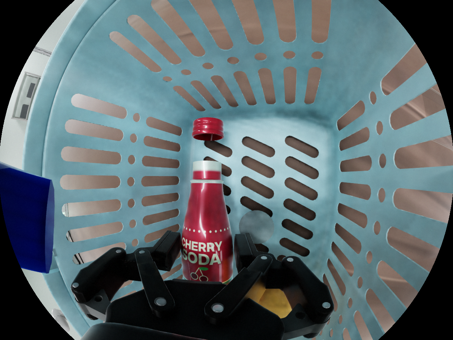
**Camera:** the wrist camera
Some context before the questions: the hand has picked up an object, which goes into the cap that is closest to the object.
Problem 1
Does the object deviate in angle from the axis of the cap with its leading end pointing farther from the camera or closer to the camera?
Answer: farther
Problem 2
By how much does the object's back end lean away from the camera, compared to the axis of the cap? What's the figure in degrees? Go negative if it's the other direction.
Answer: -4.6
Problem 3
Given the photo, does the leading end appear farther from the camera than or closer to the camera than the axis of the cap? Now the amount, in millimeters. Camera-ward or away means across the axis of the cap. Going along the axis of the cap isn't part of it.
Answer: Hard to tell from this view: probably between 10 mm closer and 8 mm farther. I'd look again from closer, or from another side.
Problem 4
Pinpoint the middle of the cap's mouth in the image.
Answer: (207, 137)
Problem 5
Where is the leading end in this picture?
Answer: (207, 163)
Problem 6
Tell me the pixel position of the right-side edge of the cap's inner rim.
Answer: (222, 137)
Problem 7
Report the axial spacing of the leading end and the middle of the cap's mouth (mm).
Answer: 26 mm
